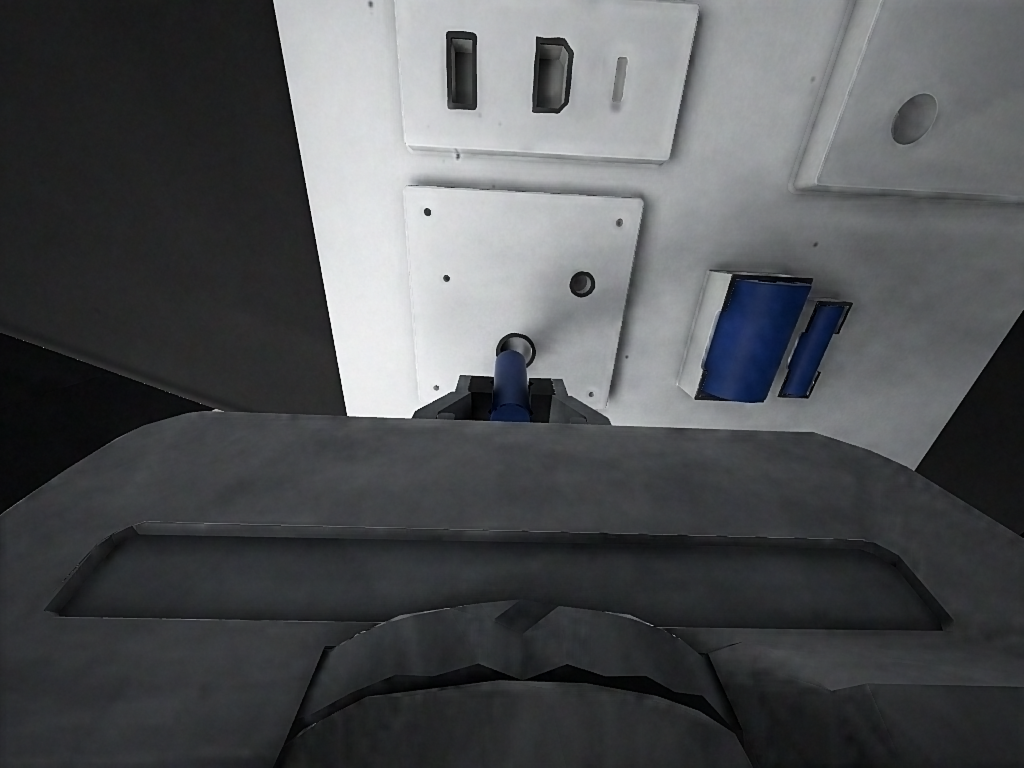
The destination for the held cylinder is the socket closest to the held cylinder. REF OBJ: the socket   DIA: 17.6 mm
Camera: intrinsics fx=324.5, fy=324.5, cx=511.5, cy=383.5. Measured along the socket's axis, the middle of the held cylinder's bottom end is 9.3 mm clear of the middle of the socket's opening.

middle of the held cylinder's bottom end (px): [510, 363]
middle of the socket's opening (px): [515, 352]
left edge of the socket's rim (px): [499, 353]
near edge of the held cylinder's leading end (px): [510, 349]
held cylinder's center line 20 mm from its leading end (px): [510, 382]
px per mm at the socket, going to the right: 1.8
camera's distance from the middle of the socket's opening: 18.0 cm
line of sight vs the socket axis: 18°
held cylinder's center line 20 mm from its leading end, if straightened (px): [510, 378]
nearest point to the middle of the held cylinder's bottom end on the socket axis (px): [516, 358]

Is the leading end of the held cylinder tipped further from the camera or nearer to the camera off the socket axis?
nearer

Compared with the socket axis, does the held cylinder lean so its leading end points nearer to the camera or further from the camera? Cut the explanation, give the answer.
nearer

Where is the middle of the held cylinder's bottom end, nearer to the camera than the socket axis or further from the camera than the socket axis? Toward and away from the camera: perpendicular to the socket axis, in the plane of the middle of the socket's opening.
further
